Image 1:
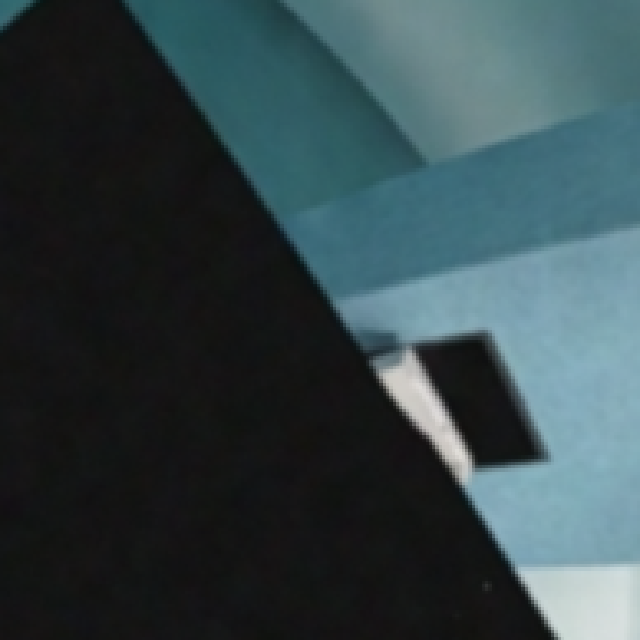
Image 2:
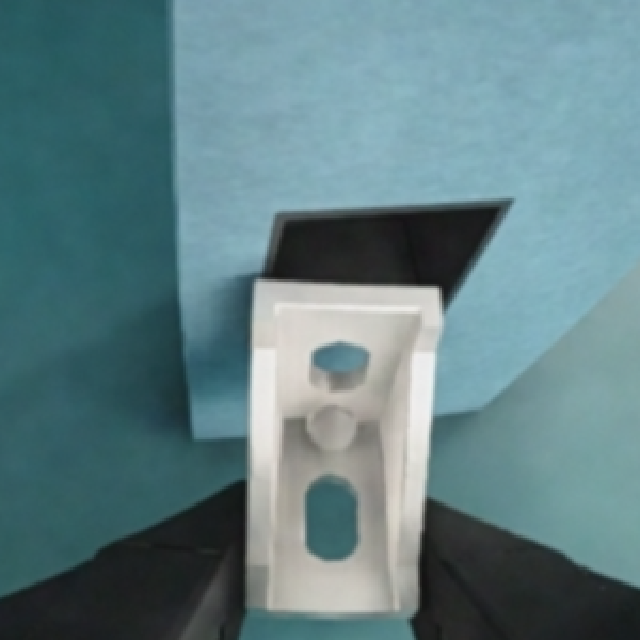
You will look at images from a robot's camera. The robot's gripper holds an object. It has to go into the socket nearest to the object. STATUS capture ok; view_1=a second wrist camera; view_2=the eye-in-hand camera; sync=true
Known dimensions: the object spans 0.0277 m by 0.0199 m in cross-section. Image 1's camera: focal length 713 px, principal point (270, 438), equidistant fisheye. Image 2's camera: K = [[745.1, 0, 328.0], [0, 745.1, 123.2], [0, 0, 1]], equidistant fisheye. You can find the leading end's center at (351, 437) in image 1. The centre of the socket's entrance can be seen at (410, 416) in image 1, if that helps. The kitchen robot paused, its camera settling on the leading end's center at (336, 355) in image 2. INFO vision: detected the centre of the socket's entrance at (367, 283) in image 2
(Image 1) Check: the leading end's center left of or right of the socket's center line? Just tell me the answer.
left

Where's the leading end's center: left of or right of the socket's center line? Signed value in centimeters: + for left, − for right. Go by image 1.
0.65

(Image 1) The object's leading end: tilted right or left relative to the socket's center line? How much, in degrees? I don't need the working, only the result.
left, 1 degree

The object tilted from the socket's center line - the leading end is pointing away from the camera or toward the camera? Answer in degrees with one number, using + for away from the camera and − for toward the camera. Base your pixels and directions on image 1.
15

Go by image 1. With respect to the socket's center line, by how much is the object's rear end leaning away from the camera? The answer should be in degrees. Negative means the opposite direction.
-15

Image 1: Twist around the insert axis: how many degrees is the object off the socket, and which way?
4°, counterclockwise

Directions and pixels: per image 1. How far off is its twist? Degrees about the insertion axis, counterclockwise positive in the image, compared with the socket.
+4

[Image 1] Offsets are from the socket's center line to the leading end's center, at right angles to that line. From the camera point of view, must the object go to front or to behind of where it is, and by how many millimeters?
To front, 1.1 mm

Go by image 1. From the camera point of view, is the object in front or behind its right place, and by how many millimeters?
Behind, 1.1 mm
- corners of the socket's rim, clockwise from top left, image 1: (281, 375), (478, 333), (542, 461), (359, 478)
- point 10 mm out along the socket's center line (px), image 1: (389, 471)
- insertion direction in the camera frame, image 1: [0.39, -0.73, 0.56]
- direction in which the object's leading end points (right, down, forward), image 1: [0.33, -0.57, 0.75]
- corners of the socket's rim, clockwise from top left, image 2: (277, 220), (508, 205), (429, 325), (256, 340)
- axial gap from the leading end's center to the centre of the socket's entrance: 0.64 cm
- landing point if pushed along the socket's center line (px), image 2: (328, 305)
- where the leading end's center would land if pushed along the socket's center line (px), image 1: (366, 403)
